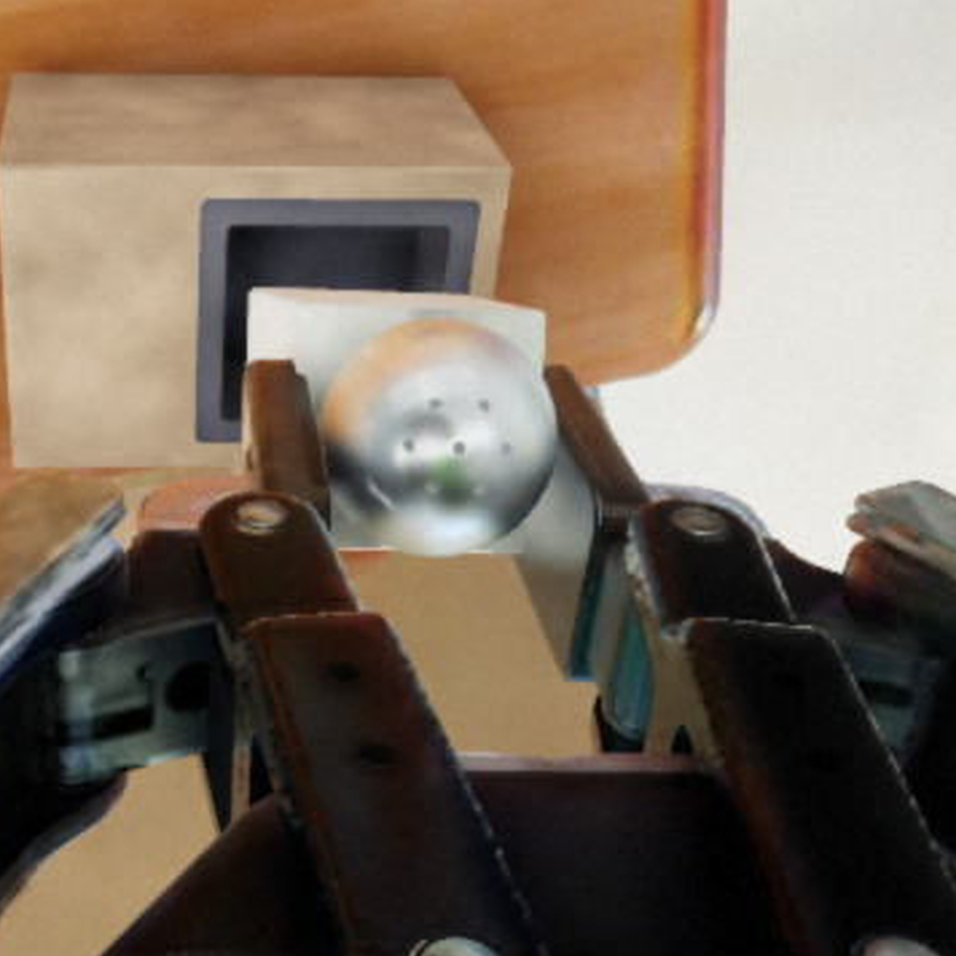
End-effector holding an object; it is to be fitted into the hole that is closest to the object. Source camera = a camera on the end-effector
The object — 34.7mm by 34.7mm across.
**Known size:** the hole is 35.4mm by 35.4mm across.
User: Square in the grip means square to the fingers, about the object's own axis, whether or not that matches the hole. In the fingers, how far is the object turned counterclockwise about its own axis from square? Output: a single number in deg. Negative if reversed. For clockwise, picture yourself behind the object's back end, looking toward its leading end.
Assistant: -1

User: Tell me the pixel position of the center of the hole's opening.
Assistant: [331, 326]

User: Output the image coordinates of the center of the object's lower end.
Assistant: [355, 402]

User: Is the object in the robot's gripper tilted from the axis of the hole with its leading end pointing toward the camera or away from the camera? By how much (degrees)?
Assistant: 26 degrees away

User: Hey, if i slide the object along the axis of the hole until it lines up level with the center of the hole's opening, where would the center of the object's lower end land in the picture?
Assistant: [343, 362]

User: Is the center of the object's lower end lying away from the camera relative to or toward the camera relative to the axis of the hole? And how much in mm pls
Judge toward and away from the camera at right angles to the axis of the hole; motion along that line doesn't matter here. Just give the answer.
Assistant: 6.9 mm away

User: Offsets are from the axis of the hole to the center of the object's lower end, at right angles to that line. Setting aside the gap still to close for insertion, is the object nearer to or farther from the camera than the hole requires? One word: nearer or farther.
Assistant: farther

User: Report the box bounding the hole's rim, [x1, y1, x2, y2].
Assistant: [220, 224, 451, 421]

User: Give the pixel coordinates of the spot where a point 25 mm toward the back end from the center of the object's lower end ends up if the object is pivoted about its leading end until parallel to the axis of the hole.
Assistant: [381, 489]
